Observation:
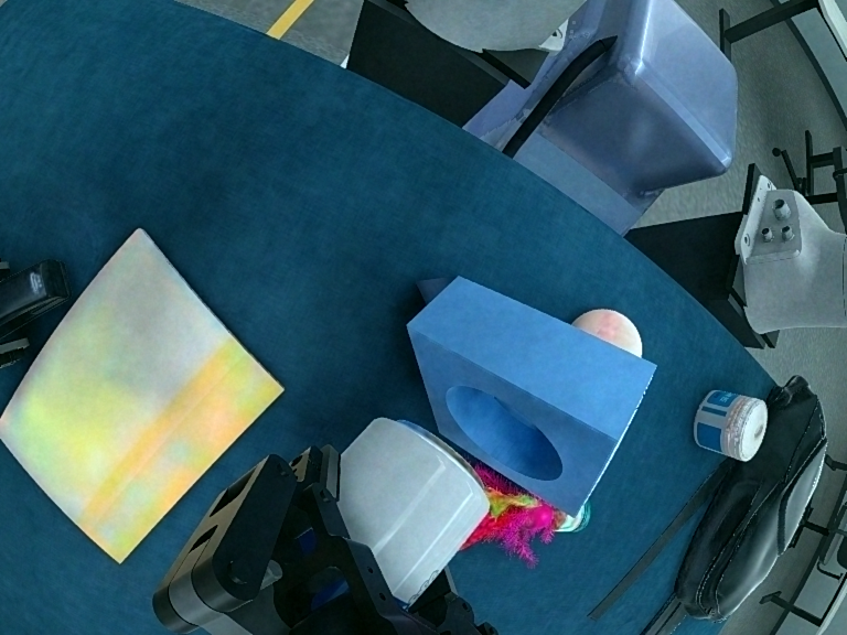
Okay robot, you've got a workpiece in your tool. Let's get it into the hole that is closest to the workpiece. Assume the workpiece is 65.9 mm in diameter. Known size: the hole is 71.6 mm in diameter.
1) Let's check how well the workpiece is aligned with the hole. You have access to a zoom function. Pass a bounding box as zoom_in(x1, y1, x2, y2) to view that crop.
zoom_in(250, 245, 640, 635)
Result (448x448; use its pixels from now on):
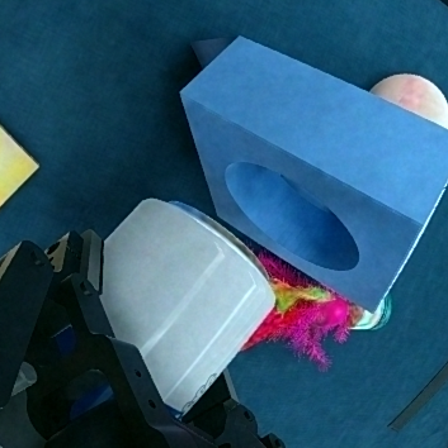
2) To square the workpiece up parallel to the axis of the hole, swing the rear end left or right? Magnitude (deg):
2° left
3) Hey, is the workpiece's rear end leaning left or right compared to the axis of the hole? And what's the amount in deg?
2° right
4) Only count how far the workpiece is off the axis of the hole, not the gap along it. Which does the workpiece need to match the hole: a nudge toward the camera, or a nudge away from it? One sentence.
It needs a nudge away from the camera.
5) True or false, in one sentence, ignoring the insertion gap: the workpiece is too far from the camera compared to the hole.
False, it is not too far from the camera.
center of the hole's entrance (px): [288, 220]
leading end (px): [217, 242]
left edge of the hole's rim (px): [225, 170]
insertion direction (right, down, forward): [0.65, -0.62, 0.44]
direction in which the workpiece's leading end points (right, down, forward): [0.63, -0.64, 0.44]
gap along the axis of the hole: 30.2 mm
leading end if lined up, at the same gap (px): [245, 273]
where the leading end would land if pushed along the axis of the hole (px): [263, 188]
